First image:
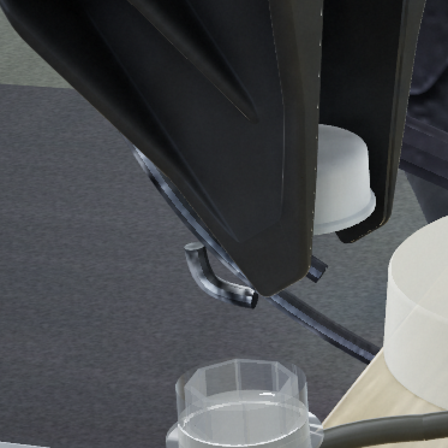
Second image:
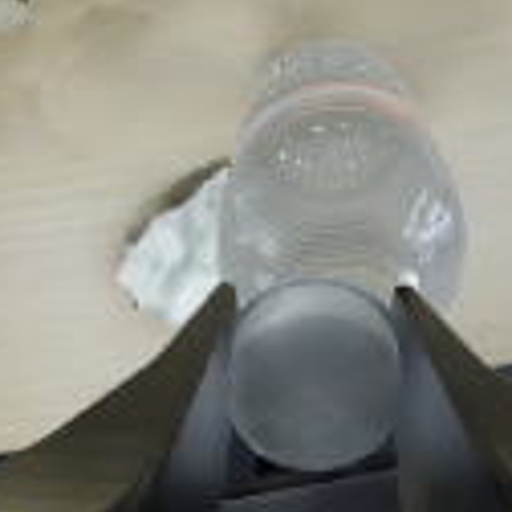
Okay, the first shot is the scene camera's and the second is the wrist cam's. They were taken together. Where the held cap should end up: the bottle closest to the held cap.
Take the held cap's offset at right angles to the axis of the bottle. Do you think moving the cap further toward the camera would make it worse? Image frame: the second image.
Yes
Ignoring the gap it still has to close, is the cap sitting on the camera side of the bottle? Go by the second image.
Yes
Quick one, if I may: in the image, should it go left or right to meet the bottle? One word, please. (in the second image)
right
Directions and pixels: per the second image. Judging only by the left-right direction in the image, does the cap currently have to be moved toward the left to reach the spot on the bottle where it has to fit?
No
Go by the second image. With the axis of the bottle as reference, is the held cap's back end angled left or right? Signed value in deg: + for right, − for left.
0
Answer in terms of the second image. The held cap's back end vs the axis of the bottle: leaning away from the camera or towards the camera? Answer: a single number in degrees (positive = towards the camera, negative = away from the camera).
1
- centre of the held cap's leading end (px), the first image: x=299, y=207
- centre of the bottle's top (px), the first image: x=240, y=381
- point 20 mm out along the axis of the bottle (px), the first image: x=234, y=285
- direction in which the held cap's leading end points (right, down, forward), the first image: [0.04, 0.93, 0.36]
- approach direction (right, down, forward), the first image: [0.05, 0.94, 0.35]
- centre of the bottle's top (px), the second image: x=350, y=326
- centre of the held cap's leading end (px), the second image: x=314, y=360
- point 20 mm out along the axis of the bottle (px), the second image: x=354, y=375
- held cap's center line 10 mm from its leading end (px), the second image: x=314, y=390
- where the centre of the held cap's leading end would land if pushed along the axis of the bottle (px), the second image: x=313, y=275
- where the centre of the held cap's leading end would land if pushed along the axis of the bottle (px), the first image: x=309, y=377
